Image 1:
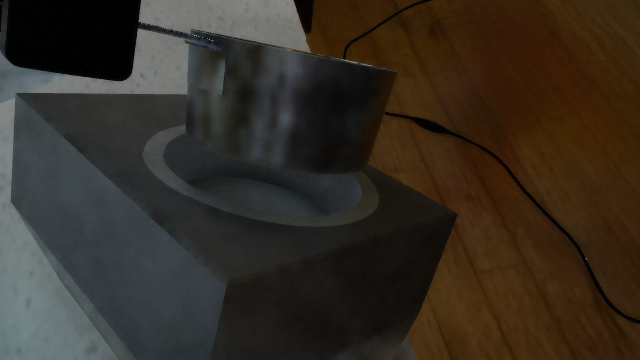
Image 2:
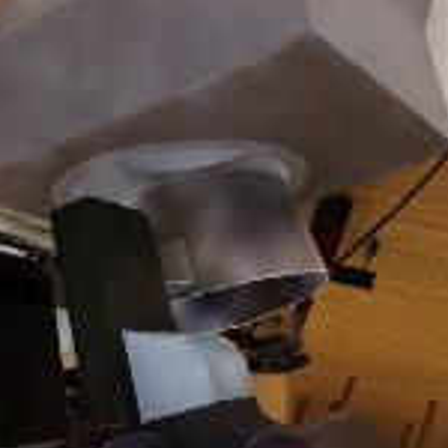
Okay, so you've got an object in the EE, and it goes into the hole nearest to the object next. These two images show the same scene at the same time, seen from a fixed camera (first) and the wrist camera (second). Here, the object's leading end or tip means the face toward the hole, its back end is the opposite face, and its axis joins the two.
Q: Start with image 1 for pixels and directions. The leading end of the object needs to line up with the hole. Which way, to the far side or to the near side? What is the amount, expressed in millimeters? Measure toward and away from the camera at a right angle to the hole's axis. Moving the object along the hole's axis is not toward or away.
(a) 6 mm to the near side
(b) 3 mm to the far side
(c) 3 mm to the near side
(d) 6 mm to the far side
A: c
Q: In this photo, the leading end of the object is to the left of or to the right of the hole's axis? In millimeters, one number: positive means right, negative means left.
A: 2
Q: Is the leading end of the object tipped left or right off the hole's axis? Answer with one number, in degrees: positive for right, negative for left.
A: 3
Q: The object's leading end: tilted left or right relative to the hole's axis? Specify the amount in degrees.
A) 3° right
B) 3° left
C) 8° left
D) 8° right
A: A
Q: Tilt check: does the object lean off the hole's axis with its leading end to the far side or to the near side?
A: Near side
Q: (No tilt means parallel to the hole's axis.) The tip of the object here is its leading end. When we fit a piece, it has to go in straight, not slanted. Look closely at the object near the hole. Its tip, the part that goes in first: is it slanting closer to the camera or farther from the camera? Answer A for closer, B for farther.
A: A
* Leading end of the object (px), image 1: (277,149)
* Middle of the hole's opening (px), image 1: (265,167)
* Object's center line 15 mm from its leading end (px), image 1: (287,96)
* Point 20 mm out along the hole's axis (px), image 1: (281,98)
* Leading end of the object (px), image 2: (190,212)
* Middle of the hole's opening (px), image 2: (179,191)
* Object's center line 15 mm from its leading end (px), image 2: (204,266)
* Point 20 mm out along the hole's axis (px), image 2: (185,267)
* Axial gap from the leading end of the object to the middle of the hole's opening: 5 mm
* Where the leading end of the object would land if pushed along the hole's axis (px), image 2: (189,194)
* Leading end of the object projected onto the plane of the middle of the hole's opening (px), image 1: (273,165)
